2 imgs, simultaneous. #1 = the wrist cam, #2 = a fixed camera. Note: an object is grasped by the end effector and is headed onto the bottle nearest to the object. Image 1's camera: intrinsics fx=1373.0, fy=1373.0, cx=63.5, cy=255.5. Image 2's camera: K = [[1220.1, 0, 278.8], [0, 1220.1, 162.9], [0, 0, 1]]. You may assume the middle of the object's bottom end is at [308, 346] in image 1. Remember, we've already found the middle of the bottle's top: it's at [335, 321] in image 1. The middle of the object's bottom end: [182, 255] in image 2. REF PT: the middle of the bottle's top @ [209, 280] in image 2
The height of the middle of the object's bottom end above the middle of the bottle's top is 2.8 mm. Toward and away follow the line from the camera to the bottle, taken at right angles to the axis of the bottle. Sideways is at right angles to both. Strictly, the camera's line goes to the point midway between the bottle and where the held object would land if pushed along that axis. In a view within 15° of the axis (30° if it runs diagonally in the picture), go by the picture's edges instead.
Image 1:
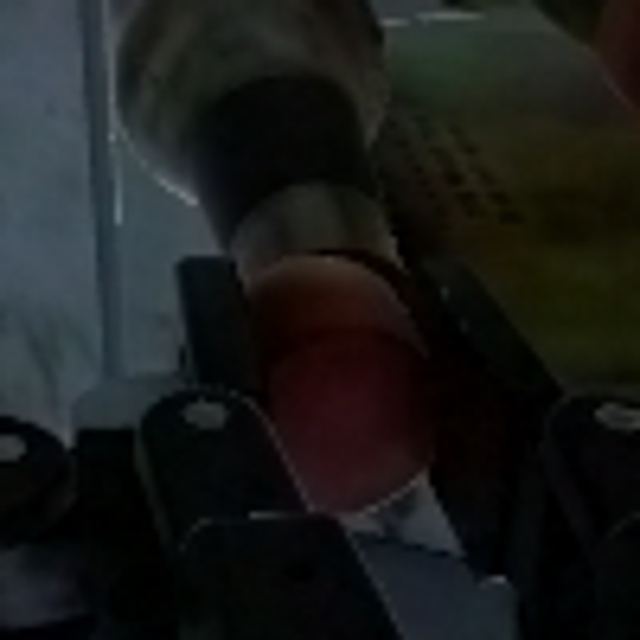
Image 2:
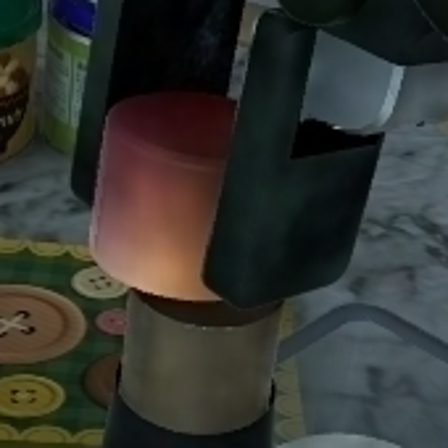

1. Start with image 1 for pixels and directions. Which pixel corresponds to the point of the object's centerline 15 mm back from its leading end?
[327, 407]

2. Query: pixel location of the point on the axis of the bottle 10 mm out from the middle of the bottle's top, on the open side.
[351, 366]

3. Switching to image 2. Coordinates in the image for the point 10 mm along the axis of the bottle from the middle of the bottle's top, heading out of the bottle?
[217, 217]

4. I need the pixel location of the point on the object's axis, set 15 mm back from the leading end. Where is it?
[199, 153]

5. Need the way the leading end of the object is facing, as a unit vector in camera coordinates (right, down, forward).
[-0.18, 0.91, 0.38]

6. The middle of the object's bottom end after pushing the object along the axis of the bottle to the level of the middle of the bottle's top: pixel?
[180, 272]

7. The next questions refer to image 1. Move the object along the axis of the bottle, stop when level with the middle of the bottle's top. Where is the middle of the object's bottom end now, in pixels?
[304, 334]

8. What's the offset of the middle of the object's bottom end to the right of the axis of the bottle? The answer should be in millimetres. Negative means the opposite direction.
-4.1

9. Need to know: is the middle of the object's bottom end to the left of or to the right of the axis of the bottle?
Left

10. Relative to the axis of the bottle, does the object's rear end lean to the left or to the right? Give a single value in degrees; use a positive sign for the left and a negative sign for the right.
0

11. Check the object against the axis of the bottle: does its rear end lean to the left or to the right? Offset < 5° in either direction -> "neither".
neither

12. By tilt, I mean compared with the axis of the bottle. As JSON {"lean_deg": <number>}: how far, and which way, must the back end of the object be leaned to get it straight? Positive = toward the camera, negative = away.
{"lean_deg": -6}

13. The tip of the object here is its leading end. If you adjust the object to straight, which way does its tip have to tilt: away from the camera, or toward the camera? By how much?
Toward the camera, 6 degrees

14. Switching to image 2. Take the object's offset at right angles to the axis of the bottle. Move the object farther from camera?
No

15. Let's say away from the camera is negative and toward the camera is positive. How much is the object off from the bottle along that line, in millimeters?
-1.2 mm

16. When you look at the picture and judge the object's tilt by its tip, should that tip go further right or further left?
The tip should go further right.

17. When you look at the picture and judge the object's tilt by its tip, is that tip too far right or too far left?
The tip is too far left.
